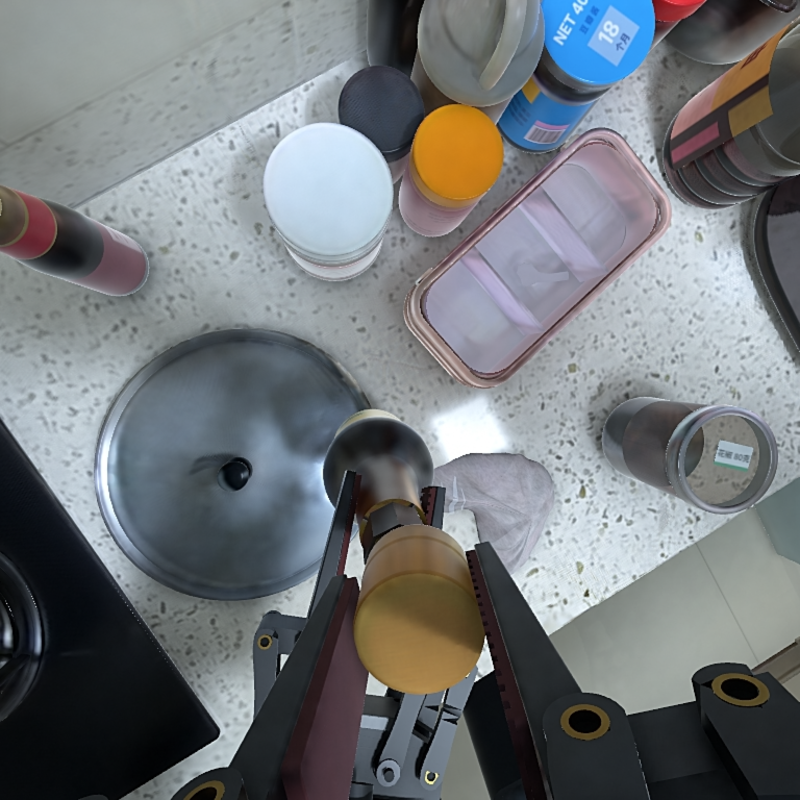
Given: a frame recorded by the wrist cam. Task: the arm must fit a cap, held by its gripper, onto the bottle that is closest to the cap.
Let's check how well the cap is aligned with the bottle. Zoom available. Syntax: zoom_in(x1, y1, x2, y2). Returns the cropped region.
zoom_in(280, 430, 550, 700)
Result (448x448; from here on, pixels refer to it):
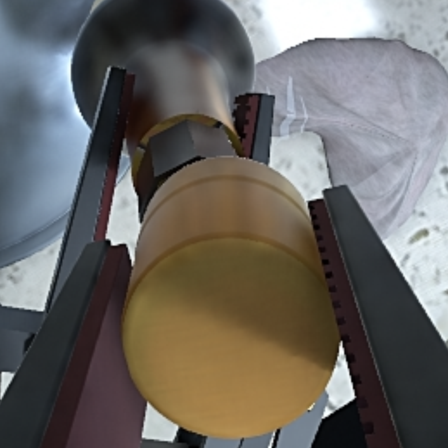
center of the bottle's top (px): (201, 215)
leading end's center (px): (227, 238)
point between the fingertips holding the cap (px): (230, 282)
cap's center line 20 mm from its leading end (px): (229, 296)
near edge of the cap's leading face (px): (204, 158)
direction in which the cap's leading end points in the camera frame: [0.02, -0.14, 0.99]
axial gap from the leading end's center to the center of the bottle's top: 33.1 mm
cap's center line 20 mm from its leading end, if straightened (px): (244, 290)
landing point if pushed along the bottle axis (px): (207, 176)

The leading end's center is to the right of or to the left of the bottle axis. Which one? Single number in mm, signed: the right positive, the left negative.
4.0

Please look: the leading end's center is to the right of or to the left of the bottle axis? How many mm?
4.0 mm right

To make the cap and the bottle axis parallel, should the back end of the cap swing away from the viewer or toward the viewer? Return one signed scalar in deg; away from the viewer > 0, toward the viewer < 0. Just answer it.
-1

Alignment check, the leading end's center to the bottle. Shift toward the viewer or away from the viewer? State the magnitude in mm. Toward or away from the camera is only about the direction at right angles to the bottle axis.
8.4 mm away

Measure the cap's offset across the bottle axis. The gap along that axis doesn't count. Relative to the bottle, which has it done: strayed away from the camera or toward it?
toward
